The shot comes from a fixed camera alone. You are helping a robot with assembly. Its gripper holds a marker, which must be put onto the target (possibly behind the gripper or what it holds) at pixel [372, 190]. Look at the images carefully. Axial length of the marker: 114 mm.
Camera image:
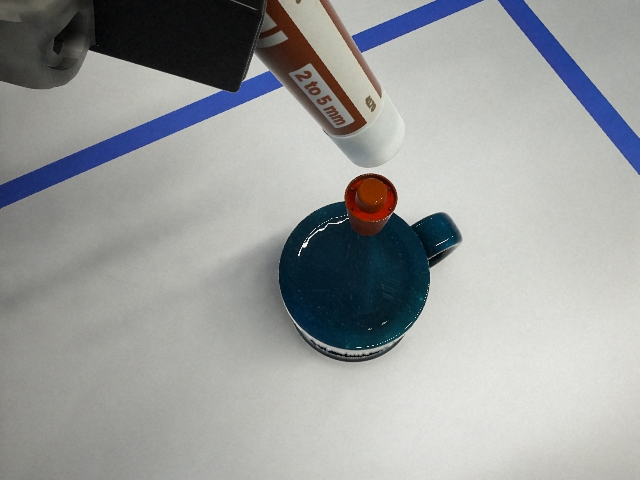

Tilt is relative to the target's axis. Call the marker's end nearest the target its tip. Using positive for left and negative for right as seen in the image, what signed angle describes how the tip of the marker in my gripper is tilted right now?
-27°

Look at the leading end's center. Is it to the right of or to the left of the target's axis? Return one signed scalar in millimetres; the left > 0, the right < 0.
1.7

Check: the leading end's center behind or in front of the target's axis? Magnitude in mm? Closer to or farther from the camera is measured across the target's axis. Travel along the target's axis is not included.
behind, 3.2 mm

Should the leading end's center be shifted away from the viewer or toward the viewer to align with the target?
toward
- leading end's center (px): [375, 139]
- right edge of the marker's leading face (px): [405, 136]
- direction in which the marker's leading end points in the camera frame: [0.49, 0.31, 0.81]
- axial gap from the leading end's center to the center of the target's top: 27.0 mm
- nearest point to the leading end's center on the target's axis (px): [379, 150]
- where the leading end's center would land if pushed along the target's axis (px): [368, 181]
